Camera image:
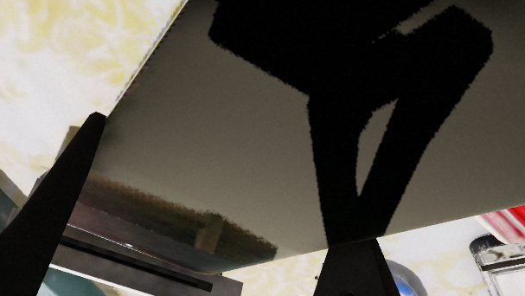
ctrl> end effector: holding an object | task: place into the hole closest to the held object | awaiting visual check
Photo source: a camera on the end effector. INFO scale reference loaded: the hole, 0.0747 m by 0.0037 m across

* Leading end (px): (126, 244)
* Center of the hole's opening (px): (131, 262)
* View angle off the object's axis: 19°
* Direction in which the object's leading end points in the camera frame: [-0.44, 0.40, 0.80]
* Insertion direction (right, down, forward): [-0.30, 0.35, 0.88]
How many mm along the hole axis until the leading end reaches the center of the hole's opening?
Unclear when looking along the axis: probably 0 to 14 mm. A side view would help.
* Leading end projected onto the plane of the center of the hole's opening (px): (123, 246)
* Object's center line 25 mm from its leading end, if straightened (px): (137, 238)
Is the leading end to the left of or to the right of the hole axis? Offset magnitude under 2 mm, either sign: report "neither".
Left
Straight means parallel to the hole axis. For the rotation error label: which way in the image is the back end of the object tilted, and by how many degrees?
Right, 8°
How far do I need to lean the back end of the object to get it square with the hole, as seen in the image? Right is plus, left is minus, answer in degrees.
-8°
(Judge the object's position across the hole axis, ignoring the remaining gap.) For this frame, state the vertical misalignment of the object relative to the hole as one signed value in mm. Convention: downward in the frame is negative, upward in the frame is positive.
+6.4 mm
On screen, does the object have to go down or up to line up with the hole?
Down
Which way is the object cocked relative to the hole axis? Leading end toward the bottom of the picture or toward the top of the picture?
Down
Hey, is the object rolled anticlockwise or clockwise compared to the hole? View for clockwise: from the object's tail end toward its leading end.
Clockwise
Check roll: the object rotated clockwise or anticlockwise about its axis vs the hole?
Clockwise
